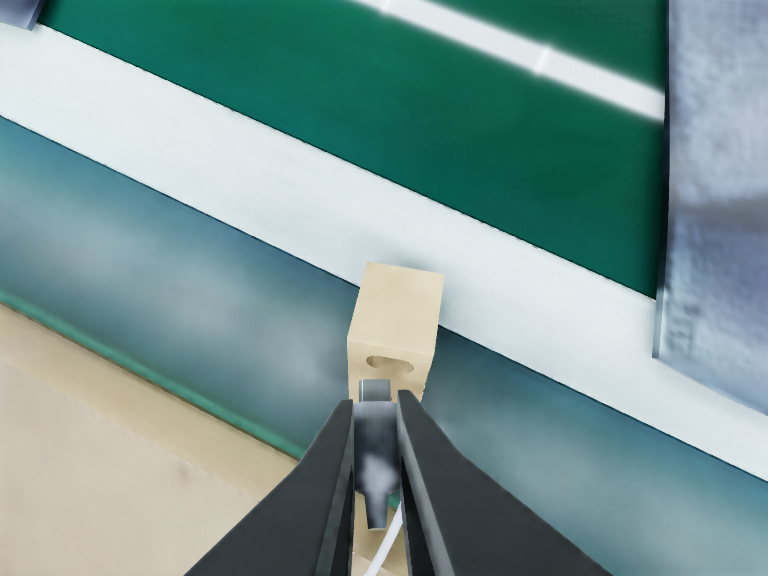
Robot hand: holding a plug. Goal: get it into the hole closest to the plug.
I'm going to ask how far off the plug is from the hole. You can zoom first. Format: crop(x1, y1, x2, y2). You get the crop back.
crop(210, 296, 490, 576)
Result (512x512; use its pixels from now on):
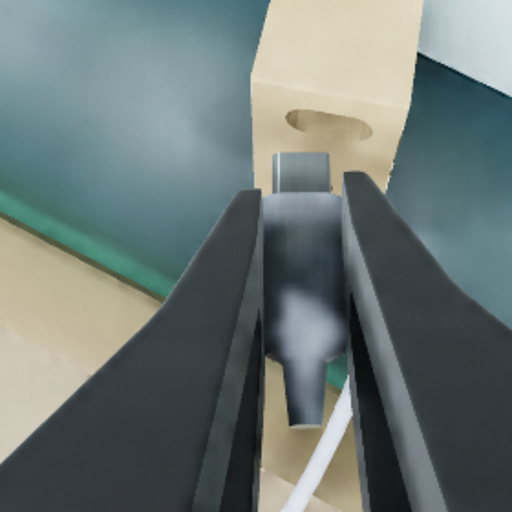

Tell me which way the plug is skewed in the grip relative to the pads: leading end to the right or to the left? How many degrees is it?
0°

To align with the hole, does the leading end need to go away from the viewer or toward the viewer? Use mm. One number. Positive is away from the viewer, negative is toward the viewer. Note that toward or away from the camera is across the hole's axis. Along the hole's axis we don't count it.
+0.4

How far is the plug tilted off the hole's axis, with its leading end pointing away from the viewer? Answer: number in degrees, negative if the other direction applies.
-2

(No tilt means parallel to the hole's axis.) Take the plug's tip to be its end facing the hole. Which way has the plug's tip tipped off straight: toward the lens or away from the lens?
Toward the lens, by 2°.

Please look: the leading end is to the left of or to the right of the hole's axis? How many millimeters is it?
3.1 mm left

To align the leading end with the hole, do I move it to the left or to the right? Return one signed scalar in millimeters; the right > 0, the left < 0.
+3.1

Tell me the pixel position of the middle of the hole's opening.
(328, 125)

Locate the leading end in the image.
(300, 155)

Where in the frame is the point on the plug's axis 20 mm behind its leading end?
(303, 301)

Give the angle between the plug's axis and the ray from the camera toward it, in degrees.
67

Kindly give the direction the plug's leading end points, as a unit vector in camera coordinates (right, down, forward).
[-0.03, -0.83, 0.56]

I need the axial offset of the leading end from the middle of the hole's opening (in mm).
5.7

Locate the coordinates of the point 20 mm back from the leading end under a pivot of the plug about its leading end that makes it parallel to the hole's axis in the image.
(271, 296)

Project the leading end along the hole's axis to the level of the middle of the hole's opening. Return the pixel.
(308, 119)

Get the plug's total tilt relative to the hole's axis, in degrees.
12
